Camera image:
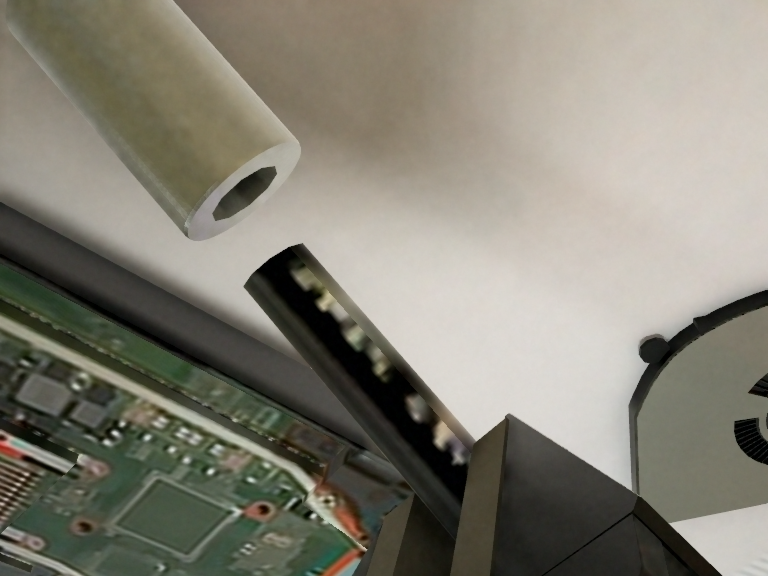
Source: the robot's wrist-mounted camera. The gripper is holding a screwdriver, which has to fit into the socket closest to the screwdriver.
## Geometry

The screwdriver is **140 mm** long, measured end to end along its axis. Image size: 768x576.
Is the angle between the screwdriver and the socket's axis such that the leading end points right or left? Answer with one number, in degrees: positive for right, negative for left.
0

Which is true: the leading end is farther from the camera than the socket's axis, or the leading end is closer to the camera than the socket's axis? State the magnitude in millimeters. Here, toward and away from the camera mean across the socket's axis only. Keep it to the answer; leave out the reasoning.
Closer, 2.6 mm

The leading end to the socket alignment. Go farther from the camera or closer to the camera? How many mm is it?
Farther, 2.6 mm

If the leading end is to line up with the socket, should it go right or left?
Right

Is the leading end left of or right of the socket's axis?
Left

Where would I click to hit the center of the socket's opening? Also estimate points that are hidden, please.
(245, 192)

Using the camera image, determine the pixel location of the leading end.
(273, 264)

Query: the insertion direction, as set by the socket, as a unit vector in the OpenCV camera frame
[-0.66, -0.75, 0.10]

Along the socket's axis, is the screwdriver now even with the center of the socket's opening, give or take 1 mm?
No

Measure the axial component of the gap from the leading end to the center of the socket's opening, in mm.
10.9 mm

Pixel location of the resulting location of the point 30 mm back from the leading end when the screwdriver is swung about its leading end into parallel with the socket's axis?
(421, 435)

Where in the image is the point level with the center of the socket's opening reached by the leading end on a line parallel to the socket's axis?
(221, 205)

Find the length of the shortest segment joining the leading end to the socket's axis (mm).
4.5 mm
